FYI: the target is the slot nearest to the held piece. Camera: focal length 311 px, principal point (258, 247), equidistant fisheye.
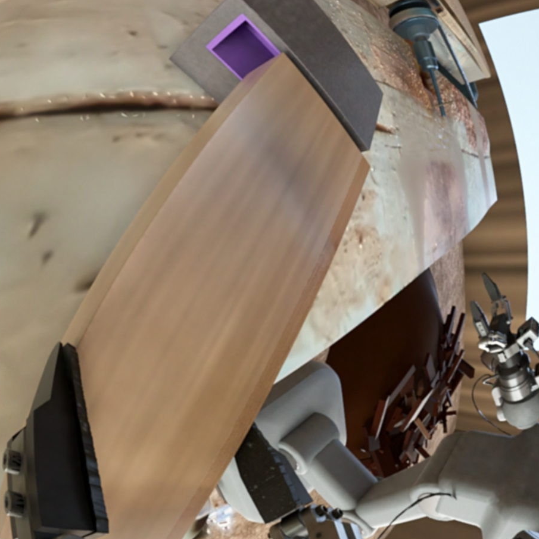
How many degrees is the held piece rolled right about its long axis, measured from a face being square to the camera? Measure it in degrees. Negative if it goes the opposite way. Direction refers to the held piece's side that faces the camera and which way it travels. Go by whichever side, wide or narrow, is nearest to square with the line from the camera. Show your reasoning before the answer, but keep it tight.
Across its leading end, its midline runs from (263, 63) to (350, 169)
Square to the camera, that would run from (247, 85) to (374, 158)
So it's rolled about 30° right
Answer: 30
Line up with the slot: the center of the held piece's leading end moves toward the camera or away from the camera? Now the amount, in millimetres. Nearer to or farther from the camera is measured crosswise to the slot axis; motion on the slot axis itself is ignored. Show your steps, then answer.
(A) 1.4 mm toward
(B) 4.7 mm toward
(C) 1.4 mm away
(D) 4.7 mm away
Leading end at (312, 119), slot at (280, 89)
Gap along the axis ≈ 5.0 mm
Pushed straight in, it lands at (314, 114)
Its miss has a component of 6.3 px away from the camera
Scale that way ≈ 1.33 px/mm
Offset = 6.3 / 1.33 = 4.7 mm
Answer: B
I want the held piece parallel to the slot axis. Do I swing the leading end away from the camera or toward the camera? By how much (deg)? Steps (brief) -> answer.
Leading end at (312, 119)
50 mm back along its center line: (271, 188)
If it were straight, that would be at (279, 190)
The difference has a component of 2.9 px away from the camera
At about 1.17 px/mm, that's 2.9 / 1.17 = 2.5 mm
Its rear end leans asin(2.5 / 50) = 3° that way, so its leading end points toward the camera
Answer: Away, 3°
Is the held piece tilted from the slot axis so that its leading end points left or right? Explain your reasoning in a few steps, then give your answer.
Leading end at (312, 119)
50 mm back along its center line: (271, 188)
If it were straight, that would be at (279, 190)
The difference has a component of 7.4 px left
At about 2.21 px/mm, that's 7.4 / 2.21 = 3.3 mm
Its rear end leans asin(3.3 / 50) = 4° that way, so its leading end points right
Answer: Right
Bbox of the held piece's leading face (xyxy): [246, 51, 370, 172]
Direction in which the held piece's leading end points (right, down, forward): [0.45, -0.83, 0.31]
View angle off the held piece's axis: 46°
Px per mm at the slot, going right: 1.9
